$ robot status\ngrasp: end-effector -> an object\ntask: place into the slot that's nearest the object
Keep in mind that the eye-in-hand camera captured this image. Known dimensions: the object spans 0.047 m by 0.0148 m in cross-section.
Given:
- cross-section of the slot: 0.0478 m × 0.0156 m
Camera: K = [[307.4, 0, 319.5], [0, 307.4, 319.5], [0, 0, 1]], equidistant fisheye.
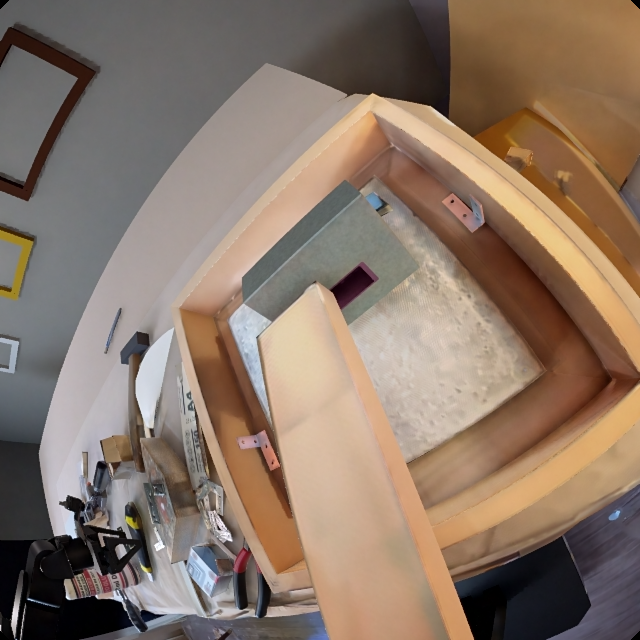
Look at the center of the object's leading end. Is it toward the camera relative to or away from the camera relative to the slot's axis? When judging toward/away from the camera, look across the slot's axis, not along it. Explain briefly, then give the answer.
Leading end at [293, 315], slot at [335, 299]
Gap along the axis ≈ 10.4 mm
Pushed straight in, it lands at [290, 304]
Its miss has a component of 11.5 px toward the camera
Scale that way ≈ 1.36 px/mm
Offset = 11.5 / 1.36 = 8.5 mm
So: Toward

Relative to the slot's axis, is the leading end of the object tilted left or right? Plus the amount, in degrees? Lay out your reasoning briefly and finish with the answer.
Leading end at [293, 315]
50 mm back along its center line: [316, 391]
If it were straight, that would be at [312, 389]
The difference has a component of 2.5 px right
At about 2.33 px/mm, that's 2.5 / 2.33 = 1.1 mm
Its tail end leans asin(1.1 / 50) = 1° that way, so its leading end points left
So: Left, 1°

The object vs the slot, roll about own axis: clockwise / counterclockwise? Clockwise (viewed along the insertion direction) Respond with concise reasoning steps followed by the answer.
Across its leading end, its midline runs from [265, 341] to [324, 287]
Matched to the slot, that would run from [264, 341] to [325, 287]
So it's rolled about 2° counterclockwise
So: Counterclockwise

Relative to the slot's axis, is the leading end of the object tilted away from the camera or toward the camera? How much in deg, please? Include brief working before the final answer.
Leading end at [293, 315]
50 mm back along its center line: [316, 391]
If it were straight, that would be at [312, 389]
The difference has a component of 3.4 px away from the camera
At about 1.35 px/mm, that's 3.4 / 1.35 = 2.5 mm
Its tail end leans asin(2.5 / 50) = 3° that way, so its leading end points toward the camera
So: Toward, 3°

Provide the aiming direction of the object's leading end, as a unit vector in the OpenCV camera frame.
[-0.26, -0.67, 0.70]
